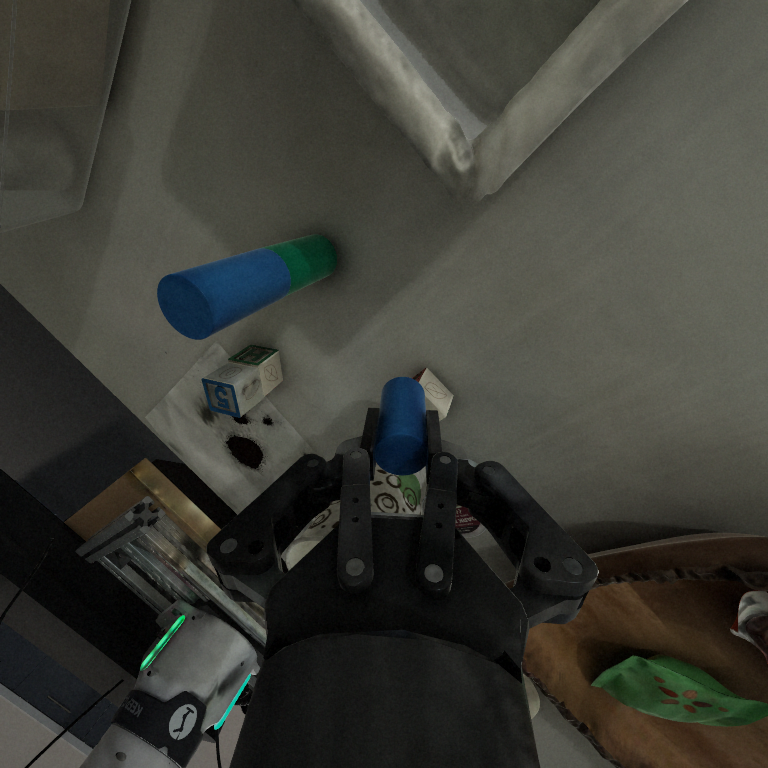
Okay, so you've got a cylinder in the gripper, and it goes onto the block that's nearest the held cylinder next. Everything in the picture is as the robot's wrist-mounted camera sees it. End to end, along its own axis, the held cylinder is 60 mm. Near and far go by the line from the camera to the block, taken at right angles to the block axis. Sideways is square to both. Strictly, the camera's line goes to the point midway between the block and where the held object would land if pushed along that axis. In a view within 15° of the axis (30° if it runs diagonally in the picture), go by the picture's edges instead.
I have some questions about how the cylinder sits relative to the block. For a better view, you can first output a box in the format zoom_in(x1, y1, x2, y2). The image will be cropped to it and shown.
zoom_in(320, 320, 520, 520)
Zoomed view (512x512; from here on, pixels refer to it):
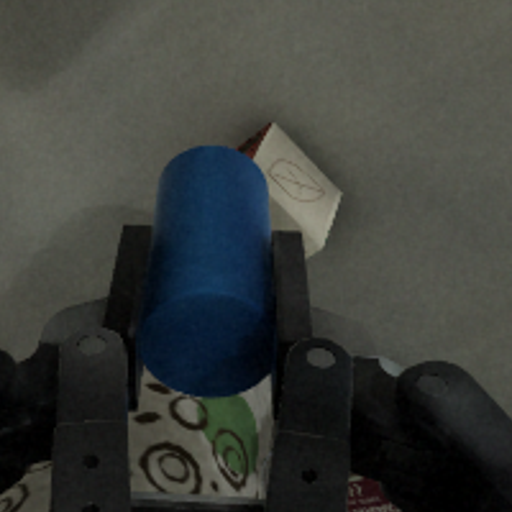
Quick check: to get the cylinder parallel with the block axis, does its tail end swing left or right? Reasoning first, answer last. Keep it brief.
Leading end at [212, 192]
50 mm back along its center line: [208, 316]
If it were straight, that would be at [145, 309]
The difference has a component of 59.3 px right
At about 4.65 px/mm, that's 59.3 / 4.65 = 12.8 mm
Its tail end leans asin(12.8 / 50) = 15° that way, so its leading end points left
Answer: left
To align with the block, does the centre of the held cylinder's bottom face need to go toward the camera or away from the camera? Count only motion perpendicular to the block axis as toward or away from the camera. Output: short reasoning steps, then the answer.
Leading end at [212, 192], block at [246, 235]
Gap along the axis ≈ 7.0 mm
Pushed straight on, it lands at [220, 179]
Its miss has a component of 38.0 px toward the camera
Scale that way ≈ 2.98 px/mm
Offset = 38.0 / 2.98 = 12.8 mm
Answer: away
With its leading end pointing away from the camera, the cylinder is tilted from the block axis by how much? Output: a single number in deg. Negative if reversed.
6
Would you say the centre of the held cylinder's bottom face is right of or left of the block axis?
left
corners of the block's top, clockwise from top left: [173, 223], [246, 169], [323, 248], [246, 297]
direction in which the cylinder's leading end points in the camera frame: [0.06, -0.51, 0.86]
